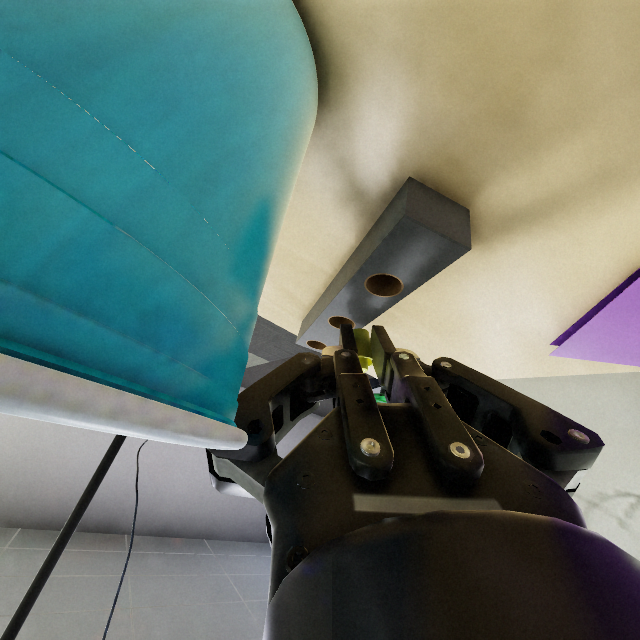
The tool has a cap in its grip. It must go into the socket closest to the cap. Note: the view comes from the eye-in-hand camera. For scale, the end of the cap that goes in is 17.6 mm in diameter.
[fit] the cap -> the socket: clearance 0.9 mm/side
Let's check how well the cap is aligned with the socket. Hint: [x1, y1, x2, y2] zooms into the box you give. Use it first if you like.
[320, 270, 430, 380]
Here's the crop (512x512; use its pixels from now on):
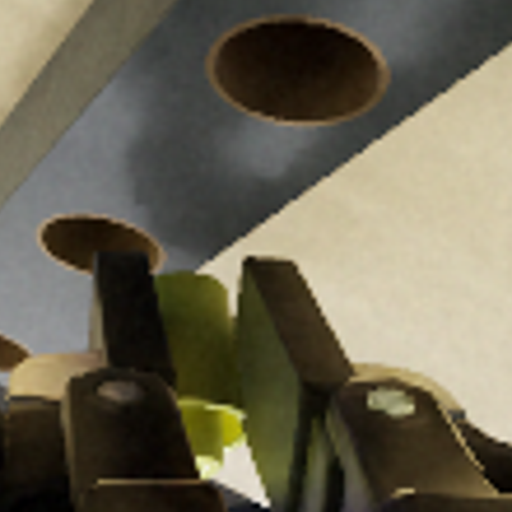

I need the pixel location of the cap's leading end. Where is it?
(179, 297)

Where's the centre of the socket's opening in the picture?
(100, 248)

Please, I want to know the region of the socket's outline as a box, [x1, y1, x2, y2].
[41, 216, 159, 277]

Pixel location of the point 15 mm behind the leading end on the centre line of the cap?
(185, 385)

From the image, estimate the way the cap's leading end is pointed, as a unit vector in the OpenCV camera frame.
[0.03, -0.82, 0.57]

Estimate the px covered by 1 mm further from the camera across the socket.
2.9

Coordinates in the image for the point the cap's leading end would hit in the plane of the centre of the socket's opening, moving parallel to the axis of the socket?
(188, 247)

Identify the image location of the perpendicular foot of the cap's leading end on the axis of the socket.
(88, 296)

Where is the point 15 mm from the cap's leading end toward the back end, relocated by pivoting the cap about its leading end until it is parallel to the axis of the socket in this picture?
(162, 388)

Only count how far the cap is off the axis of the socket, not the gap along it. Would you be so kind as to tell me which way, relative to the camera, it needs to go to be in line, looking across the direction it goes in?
Away from the camera

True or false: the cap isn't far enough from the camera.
True

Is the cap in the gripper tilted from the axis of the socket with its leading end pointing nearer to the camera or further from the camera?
further

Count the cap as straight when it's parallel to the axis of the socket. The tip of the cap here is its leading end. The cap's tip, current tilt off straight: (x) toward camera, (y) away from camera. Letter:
y

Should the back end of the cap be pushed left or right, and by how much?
Left, 12°

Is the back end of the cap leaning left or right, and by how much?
Right, 12°
